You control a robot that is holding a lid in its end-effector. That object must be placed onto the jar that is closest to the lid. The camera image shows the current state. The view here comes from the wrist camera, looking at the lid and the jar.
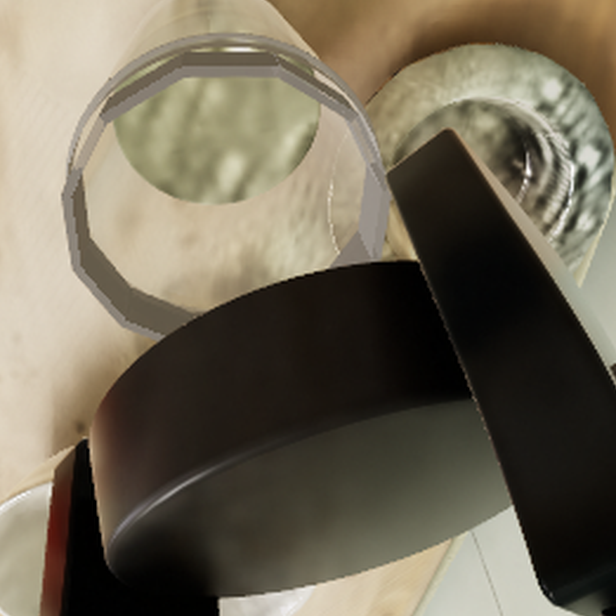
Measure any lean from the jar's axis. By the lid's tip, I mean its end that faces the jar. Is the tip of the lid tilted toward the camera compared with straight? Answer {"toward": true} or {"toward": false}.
{"toward": true}
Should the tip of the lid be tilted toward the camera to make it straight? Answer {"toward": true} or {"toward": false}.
{"toward": false}
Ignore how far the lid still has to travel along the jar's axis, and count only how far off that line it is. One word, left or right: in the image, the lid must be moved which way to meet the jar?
left
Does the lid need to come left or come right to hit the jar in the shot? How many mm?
Left, 6.4 mm
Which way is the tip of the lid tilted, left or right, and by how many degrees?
Left, 4 degrees
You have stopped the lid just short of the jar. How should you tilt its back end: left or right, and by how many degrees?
Left, 4°
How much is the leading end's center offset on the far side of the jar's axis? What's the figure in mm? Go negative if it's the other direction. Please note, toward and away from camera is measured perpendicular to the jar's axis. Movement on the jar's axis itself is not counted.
11.9
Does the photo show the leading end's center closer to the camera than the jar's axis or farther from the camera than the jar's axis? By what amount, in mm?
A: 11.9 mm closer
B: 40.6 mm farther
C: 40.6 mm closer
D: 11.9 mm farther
D
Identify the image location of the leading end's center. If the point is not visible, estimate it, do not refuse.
(322, 419)
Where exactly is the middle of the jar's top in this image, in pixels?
(228, 226)
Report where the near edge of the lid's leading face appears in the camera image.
(313, 269)
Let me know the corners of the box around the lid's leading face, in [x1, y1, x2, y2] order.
[89, 257, 534, 511]
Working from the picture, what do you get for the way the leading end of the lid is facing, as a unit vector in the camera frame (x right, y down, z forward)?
[-0.25, -0.85, 0.46]
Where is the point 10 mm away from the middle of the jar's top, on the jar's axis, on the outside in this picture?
(233, 263)
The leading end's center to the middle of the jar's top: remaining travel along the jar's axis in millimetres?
26.3 mm
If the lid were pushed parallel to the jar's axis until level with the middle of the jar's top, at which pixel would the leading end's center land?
(289, 289)
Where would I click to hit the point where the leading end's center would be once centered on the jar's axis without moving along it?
(244, 348)
